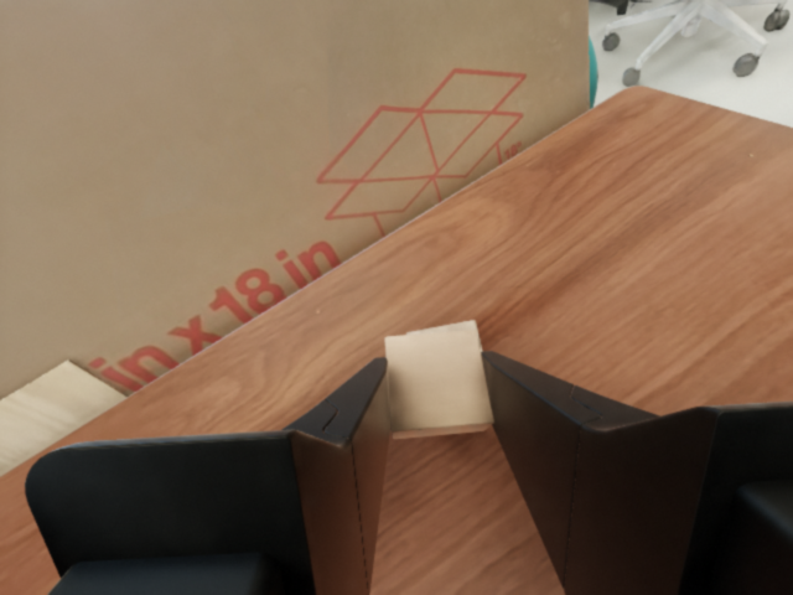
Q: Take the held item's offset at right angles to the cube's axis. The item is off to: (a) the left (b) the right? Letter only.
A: a
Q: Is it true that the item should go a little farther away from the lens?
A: Yes
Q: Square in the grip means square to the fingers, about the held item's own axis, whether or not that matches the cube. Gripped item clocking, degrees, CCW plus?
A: +2°
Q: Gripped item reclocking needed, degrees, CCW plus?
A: -2°
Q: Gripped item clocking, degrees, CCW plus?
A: +2°
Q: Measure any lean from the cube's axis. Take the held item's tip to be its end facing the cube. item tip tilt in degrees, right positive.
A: -11
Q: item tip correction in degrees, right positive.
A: 11
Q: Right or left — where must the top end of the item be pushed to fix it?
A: It must be pushed to the left.
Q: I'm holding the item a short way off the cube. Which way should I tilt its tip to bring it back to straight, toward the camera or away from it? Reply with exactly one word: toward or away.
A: toward
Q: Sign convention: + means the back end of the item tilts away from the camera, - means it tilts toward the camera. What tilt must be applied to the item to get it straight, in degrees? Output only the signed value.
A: +10
